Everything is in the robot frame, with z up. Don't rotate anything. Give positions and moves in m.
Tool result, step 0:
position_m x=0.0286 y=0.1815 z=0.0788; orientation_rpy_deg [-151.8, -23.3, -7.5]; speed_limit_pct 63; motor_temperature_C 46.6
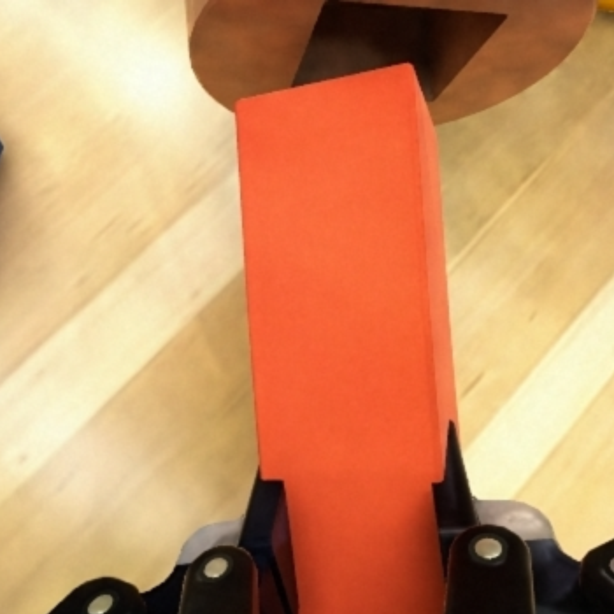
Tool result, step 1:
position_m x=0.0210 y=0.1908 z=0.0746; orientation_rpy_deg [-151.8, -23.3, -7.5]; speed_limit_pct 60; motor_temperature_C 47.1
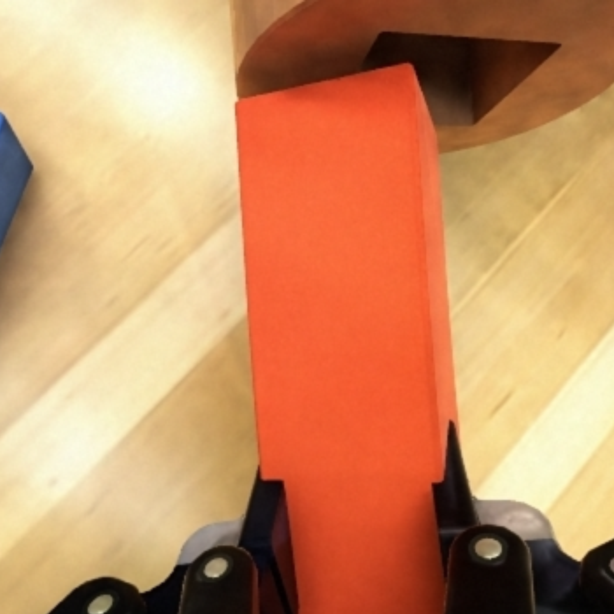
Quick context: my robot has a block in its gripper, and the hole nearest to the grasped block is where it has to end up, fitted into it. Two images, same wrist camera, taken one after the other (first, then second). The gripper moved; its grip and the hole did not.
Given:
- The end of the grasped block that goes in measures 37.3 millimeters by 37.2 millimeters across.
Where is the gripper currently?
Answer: x=0.0210 y=0.1908 z=0.0746

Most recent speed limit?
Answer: 60%
